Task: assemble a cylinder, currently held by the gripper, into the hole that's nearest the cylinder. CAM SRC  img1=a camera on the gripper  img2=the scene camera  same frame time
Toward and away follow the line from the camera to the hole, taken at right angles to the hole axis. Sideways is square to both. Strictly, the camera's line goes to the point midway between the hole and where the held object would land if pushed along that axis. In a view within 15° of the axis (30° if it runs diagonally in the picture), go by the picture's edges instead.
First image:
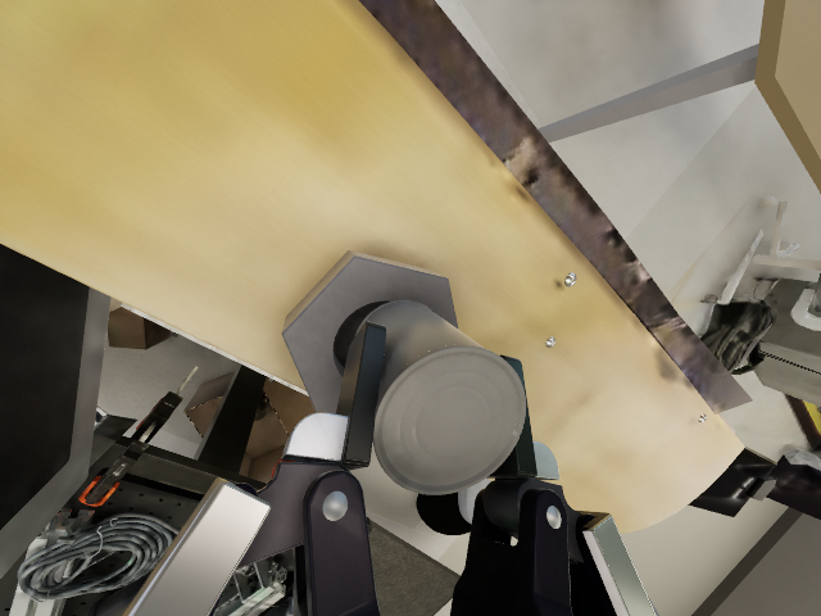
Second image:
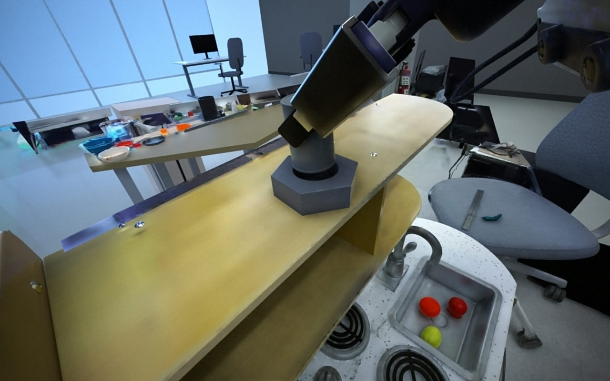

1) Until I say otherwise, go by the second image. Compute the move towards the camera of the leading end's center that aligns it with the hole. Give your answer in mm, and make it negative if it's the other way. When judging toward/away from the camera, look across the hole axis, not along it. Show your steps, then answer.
The second image: leading end at (313, 161), hole at (315, 168)
The first image: leading end at (401, 346), hole at (383, 348)
Let g be the gap along the axis, d the offset away from the second image's camera, and s the offset to the right in the second image
s ≈ -1.2 mm
In the second image it looks 6.8 mm out along the axis: 0.87 g + 0.49 d = 6.8
In the first image it looks 7.5 mm across the axis (right is positive): 0.93 d - 0.37 s = 7.5
Solving: g = 3.5 mm, d = 7.6 mm
=> 7.6

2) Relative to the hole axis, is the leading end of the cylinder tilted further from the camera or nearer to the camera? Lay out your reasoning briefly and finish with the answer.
If it were straight, the cylinder would be seen about 63° from end-on
It's seen about 60° from end-on
Its rear end leans 63 - 60 = 3° nearer to the camera, so its leading end points further from the camera
=> further

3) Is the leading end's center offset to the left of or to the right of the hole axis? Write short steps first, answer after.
Leading end at (313, 161), hole at (315, 168)
Gap along the axis ≈ 3.6 mm
Pushed straight in, it lands at (314, 164)
Its miss has a component of 1.2 px to the left
Scale that way ≈ 1.02 px/mm
Offset = 1.2 / 1.02 = 1.2 mm
=> left

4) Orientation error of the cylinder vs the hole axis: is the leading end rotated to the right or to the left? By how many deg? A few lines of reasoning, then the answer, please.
Leading end at (313, 161)
20 mm back along its center line: (311, 143)
If it were straight, that would be at (313, 142)
The difference has a component of 1.6 px to the left
At about 1.07 px/mm, that's 1.6 / 1.07 = 1.5 mm
Its rear end leans asin(1.5 / 20) = 4° that way, so its leading end points to the right
=> right, 4°

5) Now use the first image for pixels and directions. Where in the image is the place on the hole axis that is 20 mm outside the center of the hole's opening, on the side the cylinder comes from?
(394, 368)

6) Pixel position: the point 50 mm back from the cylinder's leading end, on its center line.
(439, 402)

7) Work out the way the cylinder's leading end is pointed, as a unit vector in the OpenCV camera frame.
[-0.25, -0.21, 0.94]

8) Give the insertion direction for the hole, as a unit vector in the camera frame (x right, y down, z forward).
[-0.29, -0.28, 0.91]

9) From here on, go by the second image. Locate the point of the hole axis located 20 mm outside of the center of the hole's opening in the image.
(314, 149)

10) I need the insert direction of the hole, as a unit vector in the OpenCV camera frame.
[0.06, 0.82, 0.57]

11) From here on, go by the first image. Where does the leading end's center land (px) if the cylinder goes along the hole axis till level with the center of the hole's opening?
(399, 343)
